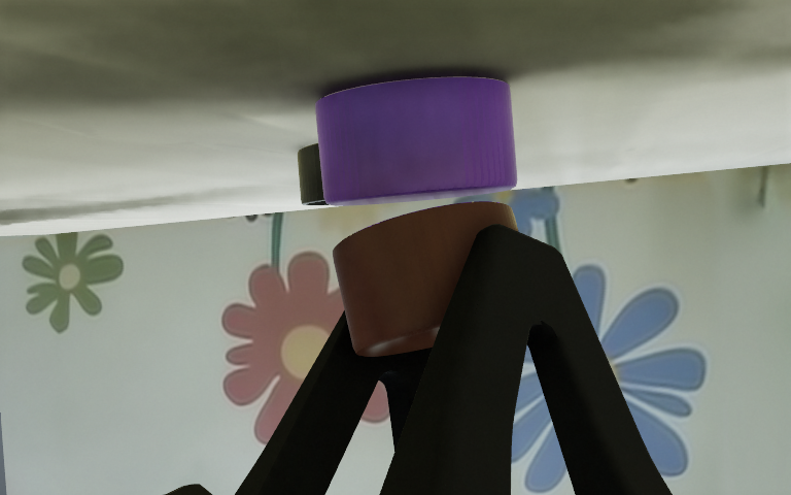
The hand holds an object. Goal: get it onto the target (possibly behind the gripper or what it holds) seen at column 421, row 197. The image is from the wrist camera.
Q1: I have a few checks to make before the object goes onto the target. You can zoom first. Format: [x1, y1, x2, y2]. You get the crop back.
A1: [280, 60, 650, 430]
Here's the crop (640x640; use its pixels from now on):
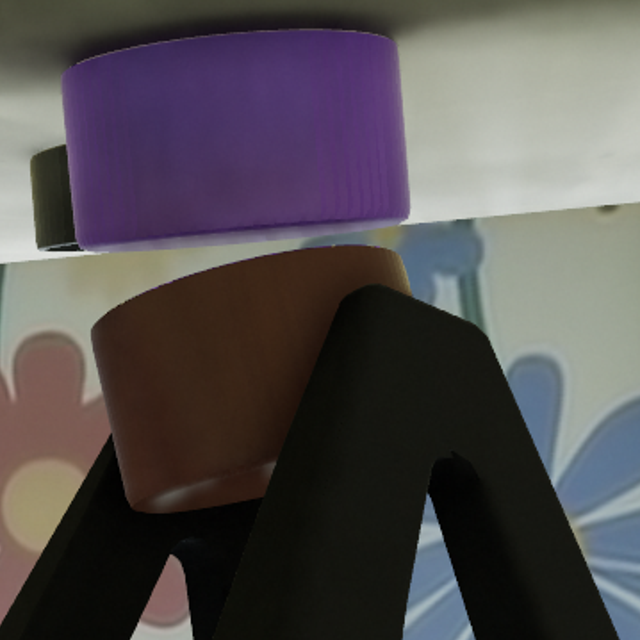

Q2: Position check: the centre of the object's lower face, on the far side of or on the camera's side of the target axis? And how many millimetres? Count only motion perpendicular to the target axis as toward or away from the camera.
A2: Can't tell exactly from this view: somewhere between 14.0 mm to the camera's side and 4.0 mm to the far side. A closer look or another angle would help.

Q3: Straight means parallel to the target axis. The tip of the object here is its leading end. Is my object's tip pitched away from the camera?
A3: Yes.

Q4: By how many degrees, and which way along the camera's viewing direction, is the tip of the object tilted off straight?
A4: 13° away from the camera

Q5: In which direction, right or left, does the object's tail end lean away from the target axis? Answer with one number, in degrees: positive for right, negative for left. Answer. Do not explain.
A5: 9

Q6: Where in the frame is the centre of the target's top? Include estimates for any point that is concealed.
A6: (243, 238)

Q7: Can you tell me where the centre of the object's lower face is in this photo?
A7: (245, 298)

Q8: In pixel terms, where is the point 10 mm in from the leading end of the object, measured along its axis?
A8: (271, 403)

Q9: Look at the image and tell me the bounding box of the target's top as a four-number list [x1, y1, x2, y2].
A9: [80, 221, 410, 253]

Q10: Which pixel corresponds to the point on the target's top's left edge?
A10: (78, 253)

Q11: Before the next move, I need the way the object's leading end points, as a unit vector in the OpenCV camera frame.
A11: [-0.23, -0.95, 0.21]

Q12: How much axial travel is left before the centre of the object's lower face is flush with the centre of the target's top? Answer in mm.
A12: 5.7 mm

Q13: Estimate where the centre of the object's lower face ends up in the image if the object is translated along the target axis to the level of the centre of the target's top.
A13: (240, 237)

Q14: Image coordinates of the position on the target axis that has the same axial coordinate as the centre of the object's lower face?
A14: (249, 298)
